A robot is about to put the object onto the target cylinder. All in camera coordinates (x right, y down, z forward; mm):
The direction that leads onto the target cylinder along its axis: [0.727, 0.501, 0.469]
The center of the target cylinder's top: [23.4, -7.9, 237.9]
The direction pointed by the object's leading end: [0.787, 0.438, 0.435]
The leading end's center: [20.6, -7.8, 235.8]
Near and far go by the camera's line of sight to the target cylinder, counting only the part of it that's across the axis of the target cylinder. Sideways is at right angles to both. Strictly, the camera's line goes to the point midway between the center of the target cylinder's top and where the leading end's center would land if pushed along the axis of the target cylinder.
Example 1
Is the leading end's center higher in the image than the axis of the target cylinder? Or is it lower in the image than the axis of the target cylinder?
Lower

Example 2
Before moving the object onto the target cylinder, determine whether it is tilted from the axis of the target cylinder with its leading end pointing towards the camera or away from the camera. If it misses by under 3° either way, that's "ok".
ok

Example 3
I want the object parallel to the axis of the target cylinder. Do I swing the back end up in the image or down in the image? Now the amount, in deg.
Up, 5°

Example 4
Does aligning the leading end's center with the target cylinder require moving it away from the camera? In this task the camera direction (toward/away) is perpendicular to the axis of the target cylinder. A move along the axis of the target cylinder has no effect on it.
Yes
